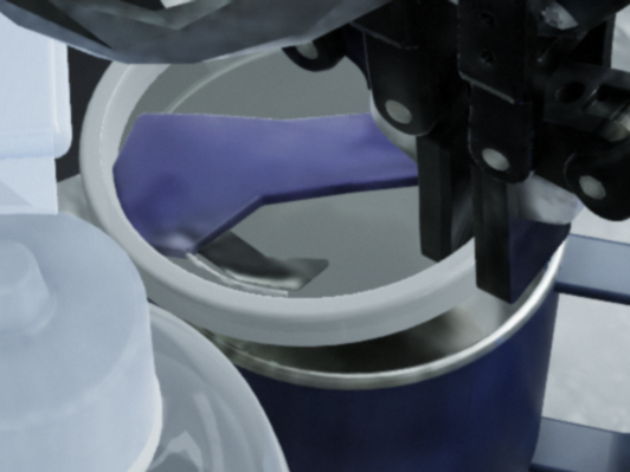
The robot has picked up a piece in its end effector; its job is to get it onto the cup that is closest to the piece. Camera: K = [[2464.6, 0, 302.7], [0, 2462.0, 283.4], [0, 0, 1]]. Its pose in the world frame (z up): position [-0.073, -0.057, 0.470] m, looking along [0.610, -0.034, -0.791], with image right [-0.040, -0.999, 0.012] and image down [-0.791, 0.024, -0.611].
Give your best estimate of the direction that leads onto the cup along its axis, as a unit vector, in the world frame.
[0.00, 0.00, -1.00]
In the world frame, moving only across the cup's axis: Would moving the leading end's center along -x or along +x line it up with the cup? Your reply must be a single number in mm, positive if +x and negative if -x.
0
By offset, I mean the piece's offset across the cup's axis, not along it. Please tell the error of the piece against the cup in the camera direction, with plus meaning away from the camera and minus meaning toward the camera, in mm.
-1 mm
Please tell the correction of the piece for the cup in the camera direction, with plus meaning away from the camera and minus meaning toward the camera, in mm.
+1 mm
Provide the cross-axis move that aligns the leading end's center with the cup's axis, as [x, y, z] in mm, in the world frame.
[0.2, -6.3, 0.0]
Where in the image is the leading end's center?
(317, 159)
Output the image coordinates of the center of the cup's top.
(347, 199)
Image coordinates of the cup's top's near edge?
(342, 382)
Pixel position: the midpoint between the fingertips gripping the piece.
(496, 243)
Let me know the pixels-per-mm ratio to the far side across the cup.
3.9
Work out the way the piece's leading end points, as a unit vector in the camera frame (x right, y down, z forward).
[0.07, 0.62, 0.78]
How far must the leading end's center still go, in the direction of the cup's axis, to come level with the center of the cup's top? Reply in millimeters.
12 mm
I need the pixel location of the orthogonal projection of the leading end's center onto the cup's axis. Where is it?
(349, 158)
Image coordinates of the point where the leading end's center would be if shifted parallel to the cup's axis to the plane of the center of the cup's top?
(315, 201)
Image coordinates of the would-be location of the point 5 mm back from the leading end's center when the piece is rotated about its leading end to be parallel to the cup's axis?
(317, 142)
